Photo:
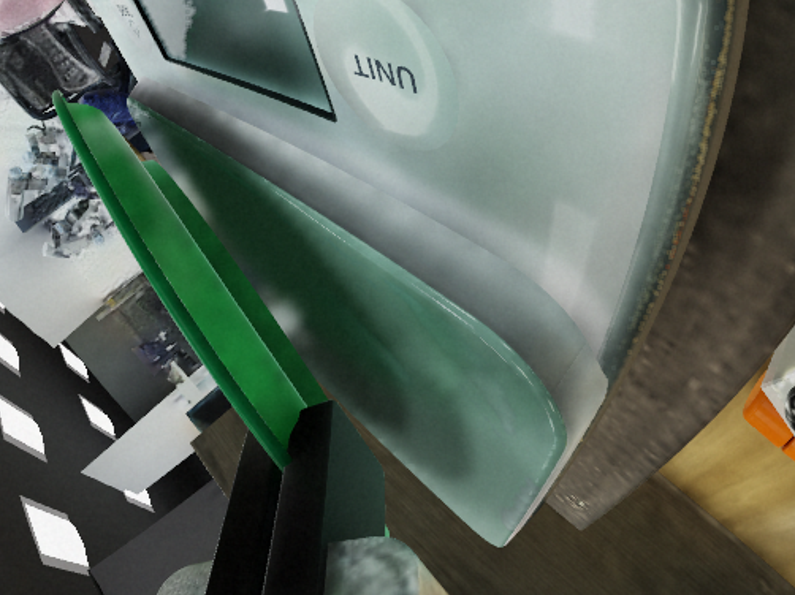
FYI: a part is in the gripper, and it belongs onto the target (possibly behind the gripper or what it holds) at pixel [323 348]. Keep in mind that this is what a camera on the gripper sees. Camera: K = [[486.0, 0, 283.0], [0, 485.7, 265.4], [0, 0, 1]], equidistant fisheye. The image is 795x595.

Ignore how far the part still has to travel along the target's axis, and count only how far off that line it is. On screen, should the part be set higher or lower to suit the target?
lower

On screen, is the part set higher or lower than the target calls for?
higher

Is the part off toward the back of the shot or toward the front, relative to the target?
Toward the back

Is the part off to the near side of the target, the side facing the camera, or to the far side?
far

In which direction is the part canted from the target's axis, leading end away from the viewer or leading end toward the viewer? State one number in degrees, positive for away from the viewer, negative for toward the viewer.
0

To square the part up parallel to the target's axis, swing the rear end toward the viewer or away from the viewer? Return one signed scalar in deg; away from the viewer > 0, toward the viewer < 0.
0
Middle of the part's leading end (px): [250, 316]
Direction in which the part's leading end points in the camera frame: [0.81, -0.55, 0.18]
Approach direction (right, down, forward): [0.76, -0.62, 0.19]
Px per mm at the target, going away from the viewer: 0.5
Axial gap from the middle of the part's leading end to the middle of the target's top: 9.8 mm
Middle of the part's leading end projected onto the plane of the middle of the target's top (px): [273, 297]
